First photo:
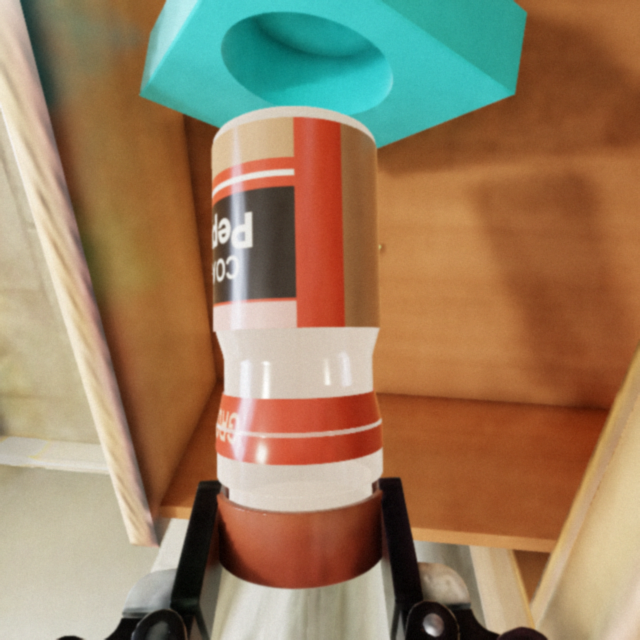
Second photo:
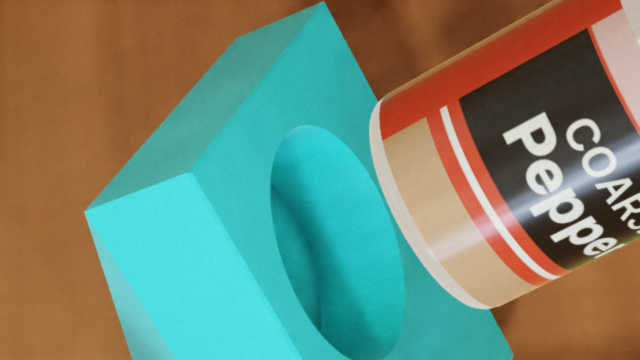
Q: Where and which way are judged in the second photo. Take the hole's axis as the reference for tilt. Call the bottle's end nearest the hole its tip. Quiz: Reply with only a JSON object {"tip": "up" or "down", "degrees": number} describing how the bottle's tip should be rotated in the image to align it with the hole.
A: {"tip": "up", "degrees": 9}
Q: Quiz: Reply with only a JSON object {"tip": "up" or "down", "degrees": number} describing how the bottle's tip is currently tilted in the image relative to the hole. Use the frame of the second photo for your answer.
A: {"tip": "down", "degrees": 9}
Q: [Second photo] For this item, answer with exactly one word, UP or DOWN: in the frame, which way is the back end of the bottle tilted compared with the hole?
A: UP
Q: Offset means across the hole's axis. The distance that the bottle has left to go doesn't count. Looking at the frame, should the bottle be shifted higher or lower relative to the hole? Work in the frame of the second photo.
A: Lower
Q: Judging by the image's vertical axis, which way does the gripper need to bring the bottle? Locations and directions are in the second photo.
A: Down
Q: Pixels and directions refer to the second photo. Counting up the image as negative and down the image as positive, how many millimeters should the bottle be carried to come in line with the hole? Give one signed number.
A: +1 mm
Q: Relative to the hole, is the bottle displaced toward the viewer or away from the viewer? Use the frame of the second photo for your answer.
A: Toward the viewer
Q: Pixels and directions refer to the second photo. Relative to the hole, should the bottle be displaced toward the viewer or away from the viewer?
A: Away from the viewer
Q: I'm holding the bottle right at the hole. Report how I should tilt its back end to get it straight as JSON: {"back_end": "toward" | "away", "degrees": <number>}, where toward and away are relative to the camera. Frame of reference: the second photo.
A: {"back_end": "toward", "degrees": 5}
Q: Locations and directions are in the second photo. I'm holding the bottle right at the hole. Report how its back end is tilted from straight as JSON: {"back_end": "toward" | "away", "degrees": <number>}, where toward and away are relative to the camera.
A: {"back_end": "away", "degrees": 5}
